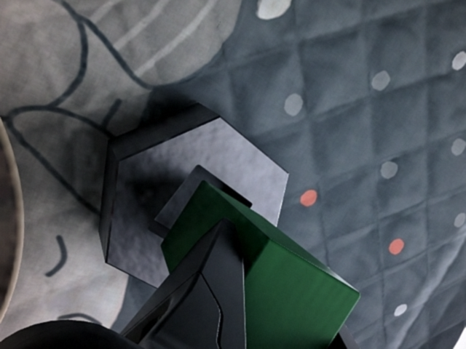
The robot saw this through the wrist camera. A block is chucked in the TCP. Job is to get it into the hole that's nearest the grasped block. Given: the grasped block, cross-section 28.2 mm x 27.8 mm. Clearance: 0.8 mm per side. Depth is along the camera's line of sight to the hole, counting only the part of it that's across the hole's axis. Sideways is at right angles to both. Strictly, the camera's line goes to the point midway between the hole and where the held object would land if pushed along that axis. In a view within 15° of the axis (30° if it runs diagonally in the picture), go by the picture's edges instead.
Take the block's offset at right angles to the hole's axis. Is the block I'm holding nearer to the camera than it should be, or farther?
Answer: It's farther than it should be.
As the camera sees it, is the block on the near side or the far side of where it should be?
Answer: the far side
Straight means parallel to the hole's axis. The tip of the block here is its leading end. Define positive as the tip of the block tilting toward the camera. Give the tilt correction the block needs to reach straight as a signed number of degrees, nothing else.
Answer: 12
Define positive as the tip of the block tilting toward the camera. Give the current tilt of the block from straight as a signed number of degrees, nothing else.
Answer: -12
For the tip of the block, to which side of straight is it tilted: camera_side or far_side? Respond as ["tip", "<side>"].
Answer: ["tip", "far_side"]
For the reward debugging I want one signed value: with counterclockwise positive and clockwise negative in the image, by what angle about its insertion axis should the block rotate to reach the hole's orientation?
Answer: -4°
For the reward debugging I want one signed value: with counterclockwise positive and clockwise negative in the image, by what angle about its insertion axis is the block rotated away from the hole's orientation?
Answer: 4°
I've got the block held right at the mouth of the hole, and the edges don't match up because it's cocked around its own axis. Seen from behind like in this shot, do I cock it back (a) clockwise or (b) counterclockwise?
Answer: a
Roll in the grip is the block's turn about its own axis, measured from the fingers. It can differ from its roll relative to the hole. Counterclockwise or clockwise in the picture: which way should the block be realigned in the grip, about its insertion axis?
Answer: clockwise
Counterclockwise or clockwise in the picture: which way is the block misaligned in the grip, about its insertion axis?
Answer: counterclockwise
